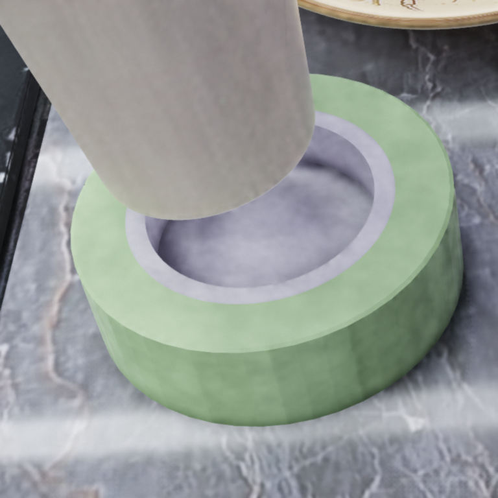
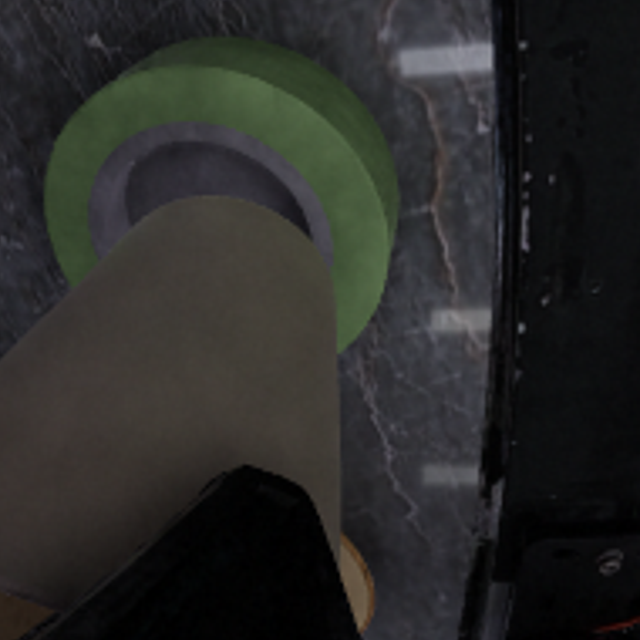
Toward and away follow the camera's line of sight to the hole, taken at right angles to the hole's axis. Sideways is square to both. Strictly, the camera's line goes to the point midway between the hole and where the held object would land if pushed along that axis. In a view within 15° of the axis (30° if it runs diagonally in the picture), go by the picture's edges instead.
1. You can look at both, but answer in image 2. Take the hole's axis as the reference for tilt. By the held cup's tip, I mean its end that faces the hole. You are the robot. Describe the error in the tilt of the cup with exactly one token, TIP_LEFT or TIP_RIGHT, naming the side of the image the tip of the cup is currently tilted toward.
TIP_LEFT
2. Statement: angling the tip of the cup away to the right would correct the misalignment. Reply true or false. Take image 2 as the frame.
true
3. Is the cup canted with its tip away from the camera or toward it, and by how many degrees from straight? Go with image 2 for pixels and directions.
Tip away from the camera, 2°
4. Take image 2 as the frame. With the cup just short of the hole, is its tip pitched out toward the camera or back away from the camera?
Back away from the camera
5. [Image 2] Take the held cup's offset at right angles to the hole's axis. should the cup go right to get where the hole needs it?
no
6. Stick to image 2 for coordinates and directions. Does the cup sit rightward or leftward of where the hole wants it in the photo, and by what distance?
Rightward, 11.8 mm
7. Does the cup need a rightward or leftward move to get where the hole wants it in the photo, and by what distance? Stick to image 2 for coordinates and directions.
Leftward, 11.8 mm
